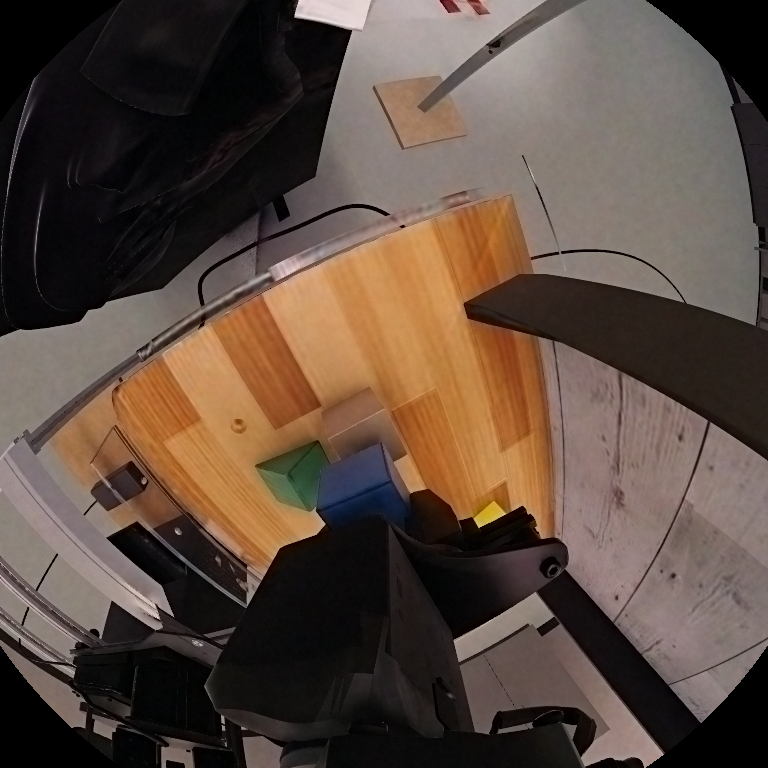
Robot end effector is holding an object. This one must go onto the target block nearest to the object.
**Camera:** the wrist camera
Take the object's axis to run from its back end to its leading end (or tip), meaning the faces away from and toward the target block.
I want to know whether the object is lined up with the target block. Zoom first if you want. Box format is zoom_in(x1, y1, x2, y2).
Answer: zoom_in(230, 380, 480, 630)
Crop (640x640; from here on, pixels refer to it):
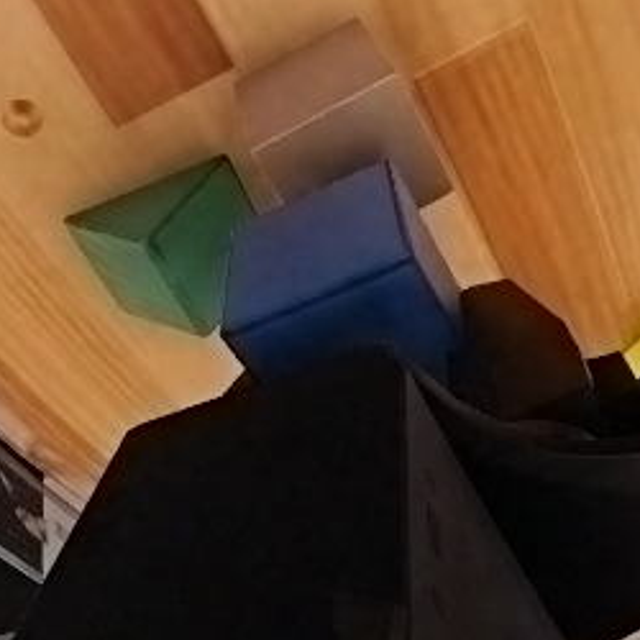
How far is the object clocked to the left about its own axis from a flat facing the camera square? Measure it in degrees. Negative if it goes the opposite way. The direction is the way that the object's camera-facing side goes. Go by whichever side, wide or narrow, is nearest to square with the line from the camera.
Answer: 18
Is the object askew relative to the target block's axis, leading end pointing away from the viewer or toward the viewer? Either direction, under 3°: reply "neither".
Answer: Away
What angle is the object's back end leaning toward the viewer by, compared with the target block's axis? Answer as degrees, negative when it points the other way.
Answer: 7
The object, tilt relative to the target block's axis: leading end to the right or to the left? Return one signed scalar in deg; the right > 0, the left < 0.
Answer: 8
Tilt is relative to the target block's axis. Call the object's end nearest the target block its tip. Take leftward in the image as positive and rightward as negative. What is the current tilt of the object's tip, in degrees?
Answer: -8°
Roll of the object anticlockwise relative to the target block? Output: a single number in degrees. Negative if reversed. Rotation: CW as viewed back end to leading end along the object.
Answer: 0
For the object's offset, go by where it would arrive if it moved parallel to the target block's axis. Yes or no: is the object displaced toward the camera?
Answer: No
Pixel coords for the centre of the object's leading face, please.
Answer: [387, 320]
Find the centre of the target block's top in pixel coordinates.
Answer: [358, 174]
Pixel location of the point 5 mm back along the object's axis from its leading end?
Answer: [390, 338]
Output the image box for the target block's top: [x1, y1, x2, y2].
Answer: [246, 70, 459, 266]
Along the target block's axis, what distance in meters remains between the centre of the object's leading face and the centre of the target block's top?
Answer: 0.0183 m
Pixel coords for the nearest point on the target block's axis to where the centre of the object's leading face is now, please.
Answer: [386, 231]
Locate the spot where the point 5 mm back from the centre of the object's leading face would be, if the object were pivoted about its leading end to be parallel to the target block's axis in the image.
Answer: [395, 339]
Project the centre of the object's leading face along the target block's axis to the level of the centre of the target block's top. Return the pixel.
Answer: [361, 260]
